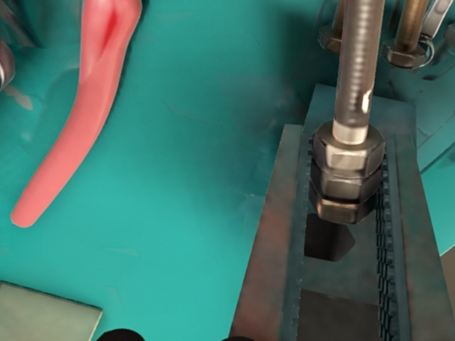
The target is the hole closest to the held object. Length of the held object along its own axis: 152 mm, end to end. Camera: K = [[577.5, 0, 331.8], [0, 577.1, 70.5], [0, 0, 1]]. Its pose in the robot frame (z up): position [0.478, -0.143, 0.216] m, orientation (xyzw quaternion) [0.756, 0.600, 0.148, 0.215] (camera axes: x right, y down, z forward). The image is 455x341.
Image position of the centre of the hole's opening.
(323, 236)
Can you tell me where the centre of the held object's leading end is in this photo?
(341, 204)
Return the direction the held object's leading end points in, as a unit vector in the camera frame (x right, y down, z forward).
[-0.09, 0.89, 0.44]
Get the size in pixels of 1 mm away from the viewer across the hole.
2.4
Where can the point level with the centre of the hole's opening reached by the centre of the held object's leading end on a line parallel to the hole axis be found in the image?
(326, 264)
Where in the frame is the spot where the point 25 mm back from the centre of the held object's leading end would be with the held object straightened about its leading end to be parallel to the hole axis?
(359, 132)
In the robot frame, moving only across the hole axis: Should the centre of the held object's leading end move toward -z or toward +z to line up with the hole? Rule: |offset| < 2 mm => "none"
-z
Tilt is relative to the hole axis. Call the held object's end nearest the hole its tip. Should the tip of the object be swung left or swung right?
It should be swung left.
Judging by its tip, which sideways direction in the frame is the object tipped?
Right
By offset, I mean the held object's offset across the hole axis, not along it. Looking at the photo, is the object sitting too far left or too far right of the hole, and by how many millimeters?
Too far right, 2.9 mm
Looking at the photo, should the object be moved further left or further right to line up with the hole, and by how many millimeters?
Further left, 2.9 mm
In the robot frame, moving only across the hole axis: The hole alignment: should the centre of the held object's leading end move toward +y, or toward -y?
-y
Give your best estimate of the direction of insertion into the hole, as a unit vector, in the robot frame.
[0.92, -0.40, 0.00]
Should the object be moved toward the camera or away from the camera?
away from the camera
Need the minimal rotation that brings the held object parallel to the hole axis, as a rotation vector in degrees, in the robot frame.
[2, 4, -5]
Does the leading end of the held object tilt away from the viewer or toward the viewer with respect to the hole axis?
toward
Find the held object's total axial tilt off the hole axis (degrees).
6
